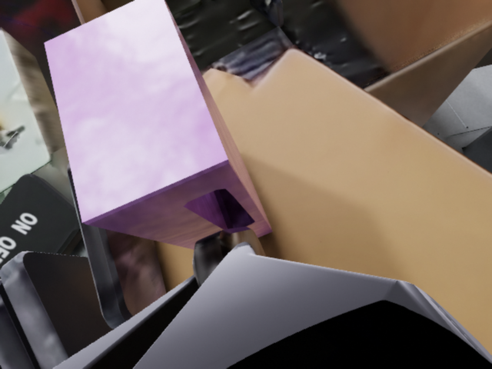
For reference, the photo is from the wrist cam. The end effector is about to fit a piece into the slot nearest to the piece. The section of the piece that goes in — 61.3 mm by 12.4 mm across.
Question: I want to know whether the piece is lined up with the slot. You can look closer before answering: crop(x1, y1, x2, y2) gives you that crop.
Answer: crop(100, 150, 260, 310)
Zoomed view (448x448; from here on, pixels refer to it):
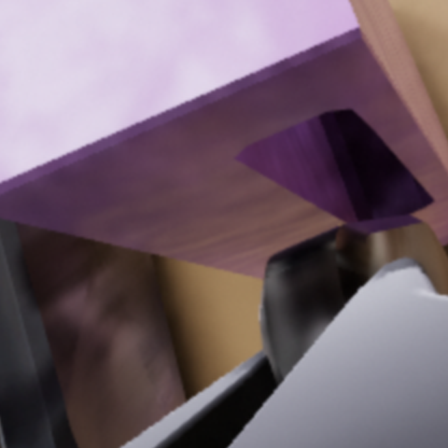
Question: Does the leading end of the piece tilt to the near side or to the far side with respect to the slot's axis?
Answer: near side
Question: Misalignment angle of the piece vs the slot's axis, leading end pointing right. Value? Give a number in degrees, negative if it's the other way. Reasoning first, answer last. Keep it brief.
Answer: Leading end at x=352, y=229
10 mm back along its center line: x=383, y=303
If it were straight, that would be at x=380, y=304
The difference has a component of 2.7 px right
At about 8.09 px/mm, that's 2.7 / 8.09 = 0.3 mm
Its tail end leans asin(0.3 / 10) = 2° that way, so its leading end points left
Answer: -2
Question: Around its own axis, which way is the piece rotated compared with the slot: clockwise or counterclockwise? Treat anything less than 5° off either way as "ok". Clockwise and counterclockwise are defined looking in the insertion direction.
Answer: ok
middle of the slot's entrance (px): x=358, y=184
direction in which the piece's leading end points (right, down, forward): [-0.39, -0.91, 0.16]
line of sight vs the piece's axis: 87°
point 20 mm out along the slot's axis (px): x=413, y=331
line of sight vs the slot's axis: 76°
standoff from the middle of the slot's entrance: 5.6 mm
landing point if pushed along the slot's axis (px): x=338, y=189
